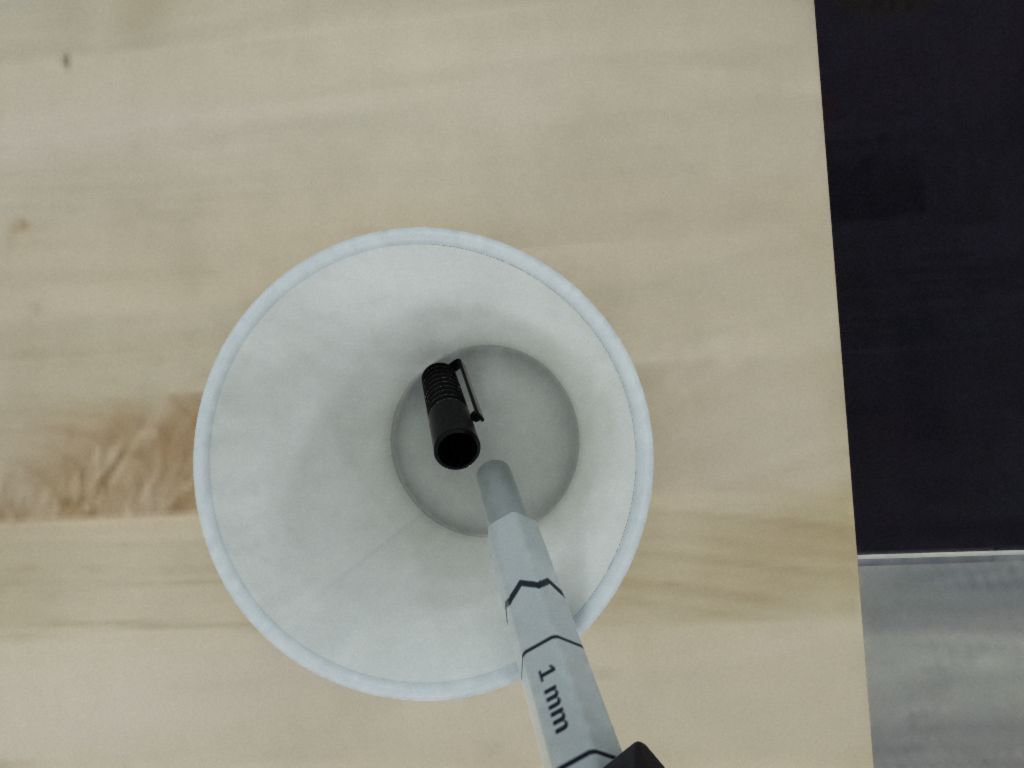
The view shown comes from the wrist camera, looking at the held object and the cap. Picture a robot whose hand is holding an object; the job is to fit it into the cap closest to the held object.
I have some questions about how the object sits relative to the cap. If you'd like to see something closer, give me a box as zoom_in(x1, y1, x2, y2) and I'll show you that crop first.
zoom_in(400, 360, 600, 560)
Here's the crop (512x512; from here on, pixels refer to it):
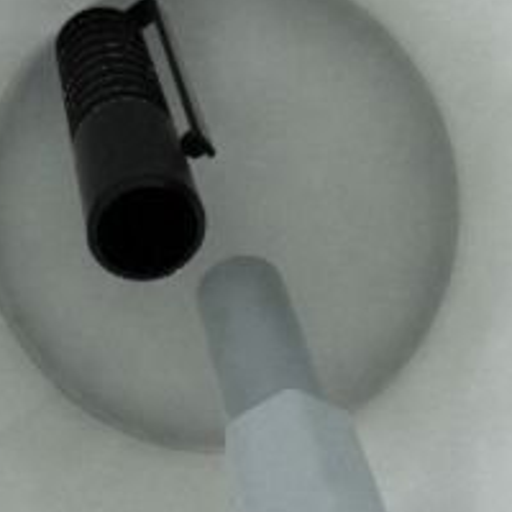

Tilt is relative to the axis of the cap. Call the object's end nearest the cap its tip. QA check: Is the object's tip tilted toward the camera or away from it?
The tip is tilted 4° away from the camera.

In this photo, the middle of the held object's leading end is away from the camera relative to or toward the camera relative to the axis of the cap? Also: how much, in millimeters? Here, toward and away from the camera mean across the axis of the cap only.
away, 2.1 mm

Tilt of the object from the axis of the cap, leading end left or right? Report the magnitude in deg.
right, 1 degree
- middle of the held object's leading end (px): [240, 296]
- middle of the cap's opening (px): [147, 230]
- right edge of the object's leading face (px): [285, 283]
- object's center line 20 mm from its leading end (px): [275, 406]
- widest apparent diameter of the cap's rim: 102 px
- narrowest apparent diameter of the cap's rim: 87 px
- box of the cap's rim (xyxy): [96, 185, 197, 274]
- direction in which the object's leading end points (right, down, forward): [-0.17, -0.35, 0.92]
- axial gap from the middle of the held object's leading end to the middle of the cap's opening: 13.4 mm
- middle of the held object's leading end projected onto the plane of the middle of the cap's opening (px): [218, 227]
